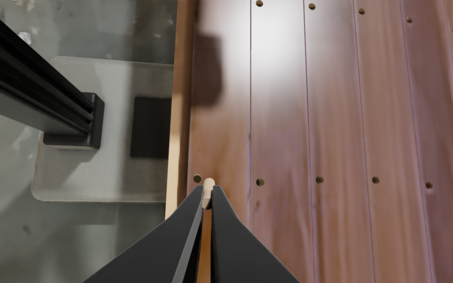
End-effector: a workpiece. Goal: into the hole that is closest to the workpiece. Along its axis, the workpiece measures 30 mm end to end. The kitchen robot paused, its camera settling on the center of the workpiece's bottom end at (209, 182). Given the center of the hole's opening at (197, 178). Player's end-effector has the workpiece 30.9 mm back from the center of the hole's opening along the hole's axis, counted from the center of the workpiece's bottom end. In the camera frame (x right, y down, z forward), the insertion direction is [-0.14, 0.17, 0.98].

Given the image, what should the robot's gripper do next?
Tilt the workpiece's rear end 5.4 degrees right and 16.6 degrees toward the top of the picture, pivoting on its leading end. Shift the workpiece 4.8 mm left and 3.4 mm toward the top of the picture. Then push it straight in.
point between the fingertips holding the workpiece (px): (208, 196)
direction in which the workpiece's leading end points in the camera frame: [-0.04, -0.11, 0.99]
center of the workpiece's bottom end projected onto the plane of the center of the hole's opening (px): (205, 184)
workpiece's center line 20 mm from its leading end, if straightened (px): (212, 182)
